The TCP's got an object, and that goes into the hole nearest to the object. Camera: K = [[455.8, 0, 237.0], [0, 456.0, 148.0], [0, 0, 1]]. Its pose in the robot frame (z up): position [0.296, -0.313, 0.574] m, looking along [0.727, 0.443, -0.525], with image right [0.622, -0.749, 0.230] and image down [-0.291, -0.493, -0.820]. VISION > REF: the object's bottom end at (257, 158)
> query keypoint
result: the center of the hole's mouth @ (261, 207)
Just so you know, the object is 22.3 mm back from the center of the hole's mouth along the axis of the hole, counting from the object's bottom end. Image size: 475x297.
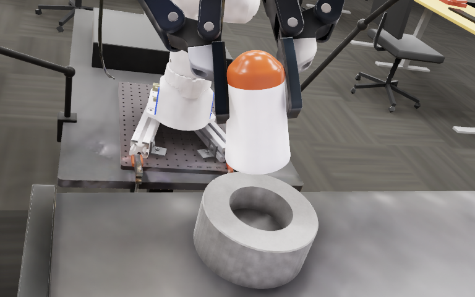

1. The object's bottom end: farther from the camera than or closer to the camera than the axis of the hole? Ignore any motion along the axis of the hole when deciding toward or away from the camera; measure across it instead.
Farther

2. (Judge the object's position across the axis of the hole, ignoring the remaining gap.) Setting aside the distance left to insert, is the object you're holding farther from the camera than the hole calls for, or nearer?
Farther

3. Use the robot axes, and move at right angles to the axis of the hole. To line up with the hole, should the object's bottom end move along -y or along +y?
-y

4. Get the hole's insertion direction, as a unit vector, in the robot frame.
[0.00, 0.00, -1.00]

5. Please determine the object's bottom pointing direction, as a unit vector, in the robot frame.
[0.11, -0.26, -0.96]

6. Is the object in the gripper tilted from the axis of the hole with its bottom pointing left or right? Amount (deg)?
16° right

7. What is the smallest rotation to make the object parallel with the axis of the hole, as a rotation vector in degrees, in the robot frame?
[15, 7, 0]

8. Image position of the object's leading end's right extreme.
(289, 161)

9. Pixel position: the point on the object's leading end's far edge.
(263, 144)

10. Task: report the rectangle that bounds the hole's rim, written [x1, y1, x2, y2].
[229, 186, 293, 230]

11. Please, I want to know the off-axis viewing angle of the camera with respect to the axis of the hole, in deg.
52

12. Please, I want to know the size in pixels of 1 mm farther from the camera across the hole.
1.1

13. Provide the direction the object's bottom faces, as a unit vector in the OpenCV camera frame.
[0.04, 0.88, 0.47]

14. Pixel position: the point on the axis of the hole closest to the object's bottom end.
(272, 175)

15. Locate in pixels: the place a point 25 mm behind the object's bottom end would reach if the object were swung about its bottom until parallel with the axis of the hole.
(269, 120)

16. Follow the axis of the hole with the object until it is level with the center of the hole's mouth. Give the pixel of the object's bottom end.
(247, 190)
